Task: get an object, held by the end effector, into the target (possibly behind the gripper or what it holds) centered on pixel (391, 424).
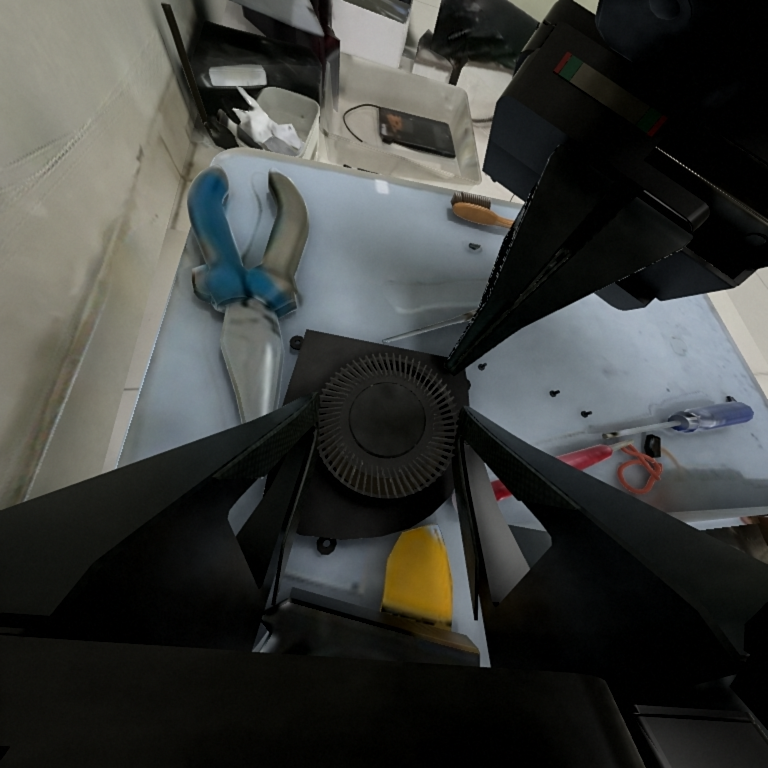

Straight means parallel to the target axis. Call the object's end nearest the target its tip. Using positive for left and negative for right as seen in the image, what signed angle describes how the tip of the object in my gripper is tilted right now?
-9°
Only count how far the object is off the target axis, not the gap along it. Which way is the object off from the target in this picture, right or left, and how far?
Left, 4 mm
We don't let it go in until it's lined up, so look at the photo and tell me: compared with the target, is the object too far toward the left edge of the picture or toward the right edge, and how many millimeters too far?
Toward the left edge, 4 mm
